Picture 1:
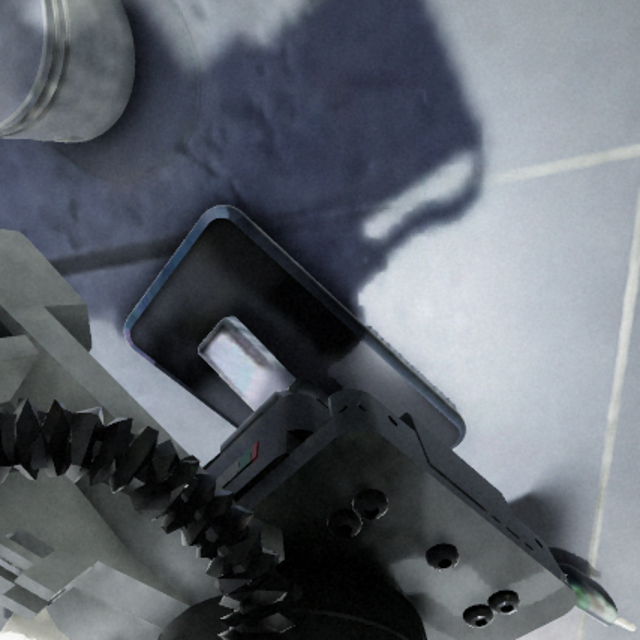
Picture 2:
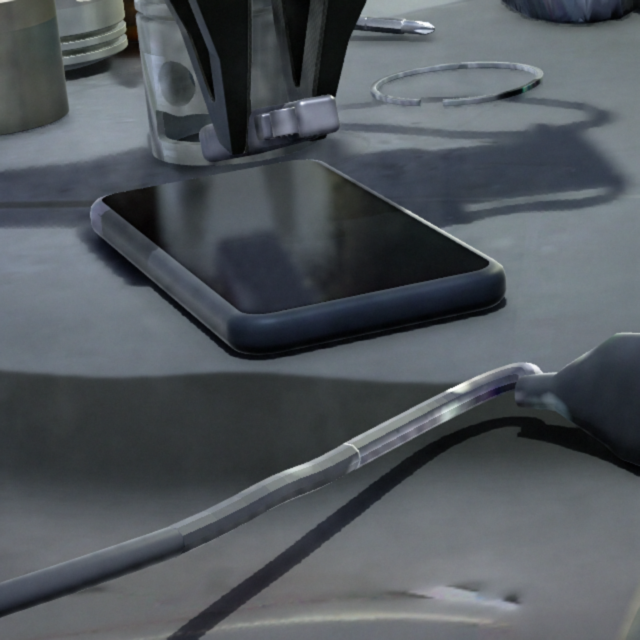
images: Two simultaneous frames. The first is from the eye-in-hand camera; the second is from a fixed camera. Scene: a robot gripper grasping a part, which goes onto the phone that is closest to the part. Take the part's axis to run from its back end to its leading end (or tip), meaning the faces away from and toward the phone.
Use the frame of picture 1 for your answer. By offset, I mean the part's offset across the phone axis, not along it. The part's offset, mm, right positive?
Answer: -4.5 mm

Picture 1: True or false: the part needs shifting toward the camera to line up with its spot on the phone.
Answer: False

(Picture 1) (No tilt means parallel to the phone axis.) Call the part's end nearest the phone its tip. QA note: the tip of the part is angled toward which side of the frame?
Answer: Right

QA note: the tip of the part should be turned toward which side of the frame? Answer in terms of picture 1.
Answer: Left

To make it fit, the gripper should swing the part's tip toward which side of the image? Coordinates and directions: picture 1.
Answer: Left

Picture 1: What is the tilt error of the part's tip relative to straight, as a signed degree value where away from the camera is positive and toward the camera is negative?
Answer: +9°

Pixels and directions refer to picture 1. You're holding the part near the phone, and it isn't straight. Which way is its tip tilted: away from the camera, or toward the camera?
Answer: away

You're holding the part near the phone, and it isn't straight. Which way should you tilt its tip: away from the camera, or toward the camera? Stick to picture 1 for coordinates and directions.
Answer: toward
